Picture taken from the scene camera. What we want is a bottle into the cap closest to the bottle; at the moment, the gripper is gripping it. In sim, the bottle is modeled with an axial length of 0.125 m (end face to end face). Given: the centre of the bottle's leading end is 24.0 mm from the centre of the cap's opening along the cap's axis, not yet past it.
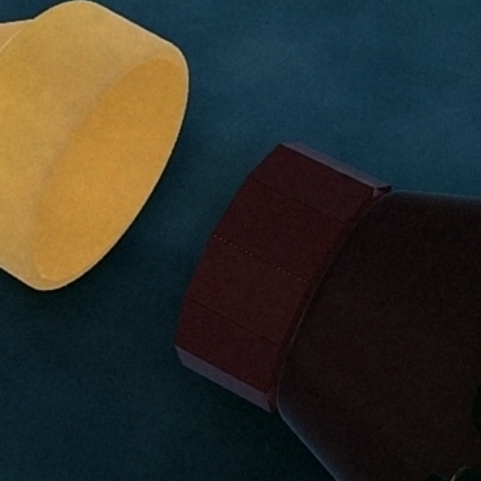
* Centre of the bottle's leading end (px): (240, 253)
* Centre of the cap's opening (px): (110, 171)
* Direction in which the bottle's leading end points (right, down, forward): [-0.83, -0.44, 0.34]
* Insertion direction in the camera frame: [-0.80, -0.49, 0.34]
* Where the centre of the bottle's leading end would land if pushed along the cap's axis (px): (111, 177)
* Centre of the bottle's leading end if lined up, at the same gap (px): (240, 248)
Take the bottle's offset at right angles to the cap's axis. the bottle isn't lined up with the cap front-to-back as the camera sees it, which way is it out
back, away from the camera
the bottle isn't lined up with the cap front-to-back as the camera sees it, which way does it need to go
forward, toward the camera
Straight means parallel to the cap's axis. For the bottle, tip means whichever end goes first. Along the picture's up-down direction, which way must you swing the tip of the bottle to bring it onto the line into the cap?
Upward
